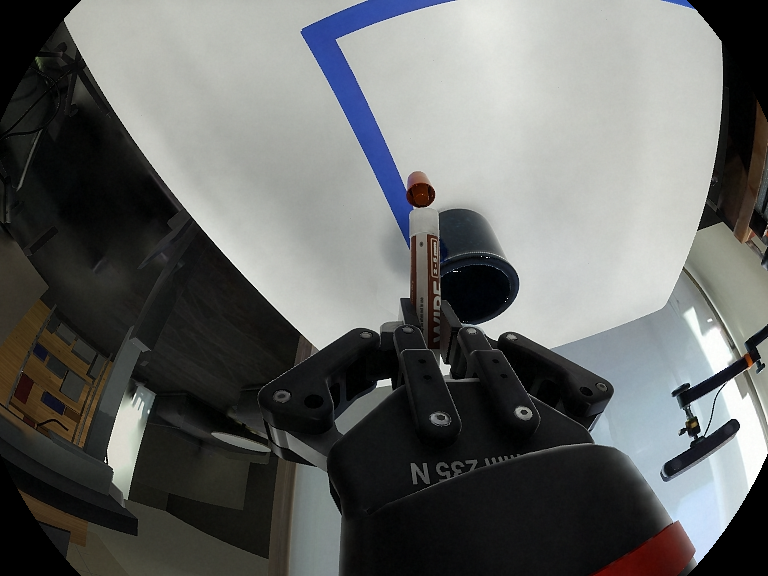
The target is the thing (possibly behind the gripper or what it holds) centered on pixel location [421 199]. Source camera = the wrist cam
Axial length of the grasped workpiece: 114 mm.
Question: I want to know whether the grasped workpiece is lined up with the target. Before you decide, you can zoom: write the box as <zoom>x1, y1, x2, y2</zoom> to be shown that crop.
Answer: <zoom>380, 180, 480, 280</zoom>
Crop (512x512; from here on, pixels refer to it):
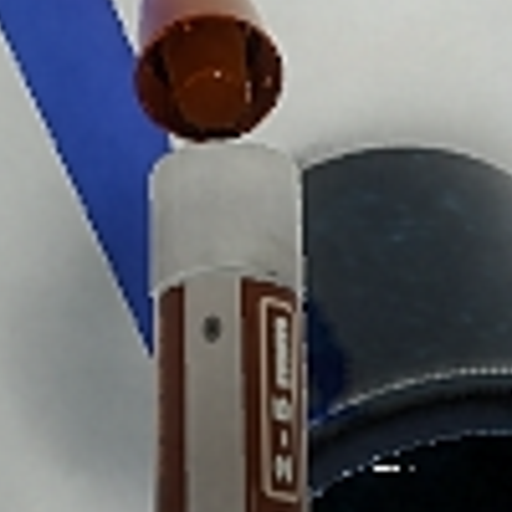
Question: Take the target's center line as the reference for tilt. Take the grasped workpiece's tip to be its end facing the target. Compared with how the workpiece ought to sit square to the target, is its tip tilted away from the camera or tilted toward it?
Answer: Toward it
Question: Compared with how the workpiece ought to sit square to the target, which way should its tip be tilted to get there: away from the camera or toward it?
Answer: Away from the camera
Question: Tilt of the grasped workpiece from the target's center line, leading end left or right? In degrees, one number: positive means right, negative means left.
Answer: 8
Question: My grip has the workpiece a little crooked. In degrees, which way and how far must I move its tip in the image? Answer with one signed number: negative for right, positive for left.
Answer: 8°
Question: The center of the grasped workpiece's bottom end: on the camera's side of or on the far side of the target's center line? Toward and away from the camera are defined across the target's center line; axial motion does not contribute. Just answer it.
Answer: far side
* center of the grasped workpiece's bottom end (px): [224, 173]
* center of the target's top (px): [213, 101]
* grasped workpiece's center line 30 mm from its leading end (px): [230, 410]
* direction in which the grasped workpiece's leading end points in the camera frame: [0.02, -0.98, 0.19]
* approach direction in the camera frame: [0.01, -0.73, 0.69]
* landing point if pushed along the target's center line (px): [220, 149]
